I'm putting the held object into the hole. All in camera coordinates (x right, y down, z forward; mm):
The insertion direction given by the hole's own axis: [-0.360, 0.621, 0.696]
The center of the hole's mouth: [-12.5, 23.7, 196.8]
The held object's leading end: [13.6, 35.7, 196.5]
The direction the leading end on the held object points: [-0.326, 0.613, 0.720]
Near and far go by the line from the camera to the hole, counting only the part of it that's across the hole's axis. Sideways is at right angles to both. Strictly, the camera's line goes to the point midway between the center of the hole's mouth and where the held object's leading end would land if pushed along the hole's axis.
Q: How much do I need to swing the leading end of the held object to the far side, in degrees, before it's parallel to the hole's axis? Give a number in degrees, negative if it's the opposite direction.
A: -2.1
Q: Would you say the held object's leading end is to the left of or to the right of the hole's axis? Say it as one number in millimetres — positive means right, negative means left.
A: +28.2
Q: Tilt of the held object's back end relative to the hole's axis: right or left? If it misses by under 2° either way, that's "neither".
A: neither
